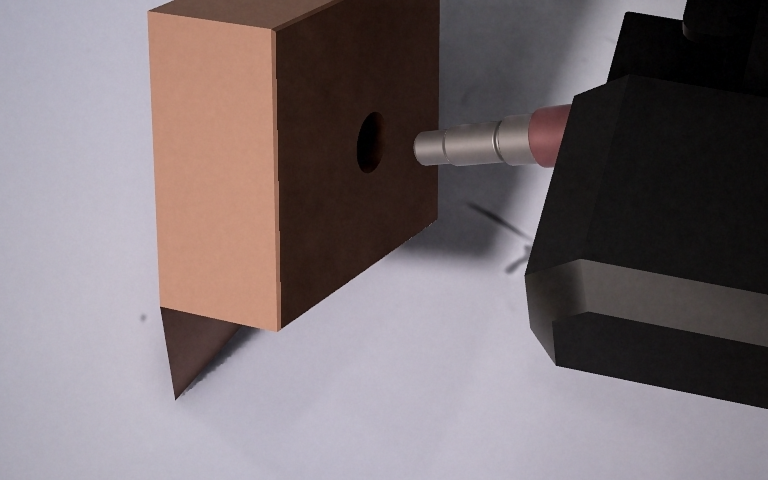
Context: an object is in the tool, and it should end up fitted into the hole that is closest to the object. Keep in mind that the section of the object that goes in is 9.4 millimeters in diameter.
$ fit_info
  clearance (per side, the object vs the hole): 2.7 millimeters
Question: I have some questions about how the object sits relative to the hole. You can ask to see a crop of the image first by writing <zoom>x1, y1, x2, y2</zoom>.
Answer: <zoom>300, 0, 620, 320</zoom>
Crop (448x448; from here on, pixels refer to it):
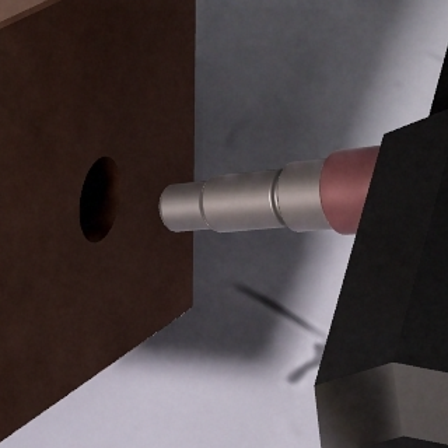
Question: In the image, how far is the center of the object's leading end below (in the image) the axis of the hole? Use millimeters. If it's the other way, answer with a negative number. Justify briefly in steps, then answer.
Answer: Leading end at (169, 208), hole at (100, 199)
Gap along the axis ≈ 14.3 mm
Pushed straight in, it lands at (93, 195)
Its miss has a component of 2.9 px up in the image
Scale that way ≈ 5.97 px/mm
Offset = 2.9 / 5.97 = 0.5 mm
Answer: -0.5
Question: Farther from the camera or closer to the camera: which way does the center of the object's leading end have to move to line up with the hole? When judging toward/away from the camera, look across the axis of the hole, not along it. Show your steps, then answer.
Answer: Leading end at (169, 208), hole at (100, 199)
Gap along the axis ≈ 14.3 mm
Pushed straight in, it lands at (93, 195)
Its miss has a component of 7.3 px closer to the camera
Scale that way ≈ 2.68 px/mm
Offset = 7.3 / 2.68 = 2.7 mm
Answer: farther
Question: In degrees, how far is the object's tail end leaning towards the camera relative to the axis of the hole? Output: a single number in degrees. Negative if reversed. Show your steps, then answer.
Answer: If it were straight, the object would be seen about 65° from end-on
It's seen about 55° from end-on
Its tail end leans 65 - 55 = 10° closer to the camera, so its leading end points farther from the camera
Answer: 10
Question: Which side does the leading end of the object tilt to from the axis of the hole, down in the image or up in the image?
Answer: down
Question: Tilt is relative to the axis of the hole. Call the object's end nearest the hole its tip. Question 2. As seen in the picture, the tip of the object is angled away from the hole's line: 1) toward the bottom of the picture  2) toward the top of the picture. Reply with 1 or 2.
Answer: 1
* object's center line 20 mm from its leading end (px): (271, 199)
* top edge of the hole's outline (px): (107, 156)
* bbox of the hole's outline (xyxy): [79, 156, 120, 242]
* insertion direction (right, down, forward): [-0.88, -0.17, 0.44]
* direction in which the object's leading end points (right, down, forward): [-0.81, 0.05, 0.59]
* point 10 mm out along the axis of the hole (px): (153, 208)
